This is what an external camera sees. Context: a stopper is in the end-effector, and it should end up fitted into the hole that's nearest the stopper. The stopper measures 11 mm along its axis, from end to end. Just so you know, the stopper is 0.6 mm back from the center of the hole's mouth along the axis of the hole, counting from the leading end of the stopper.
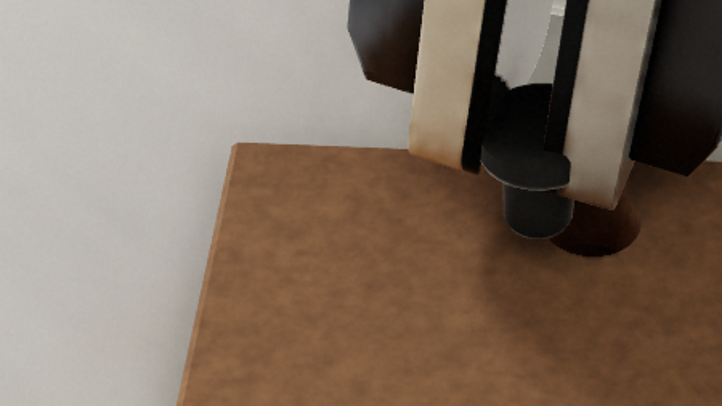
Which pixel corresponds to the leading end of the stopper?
(538, 219)
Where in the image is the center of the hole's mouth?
(591, 220)
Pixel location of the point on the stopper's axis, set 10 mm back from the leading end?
(539, 130)
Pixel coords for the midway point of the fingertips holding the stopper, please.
(542, 127)
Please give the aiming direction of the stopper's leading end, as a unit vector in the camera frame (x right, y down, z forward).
[-0.02, 0.65, 0.76]
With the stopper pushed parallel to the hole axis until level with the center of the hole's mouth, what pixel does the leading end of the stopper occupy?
(538, 224)
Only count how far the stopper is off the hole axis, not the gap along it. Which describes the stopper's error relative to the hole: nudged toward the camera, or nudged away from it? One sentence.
It's nudged toward the camera.
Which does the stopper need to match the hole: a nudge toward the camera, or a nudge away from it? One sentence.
It needs a nudge away from the camera.
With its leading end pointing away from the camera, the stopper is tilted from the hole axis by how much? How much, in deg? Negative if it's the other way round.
1.2
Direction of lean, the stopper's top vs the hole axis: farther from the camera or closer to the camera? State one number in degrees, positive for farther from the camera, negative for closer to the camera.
-1.2
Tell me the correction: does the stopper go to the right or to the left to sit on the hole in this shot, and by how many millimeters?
To the right, 4.6 millimeters
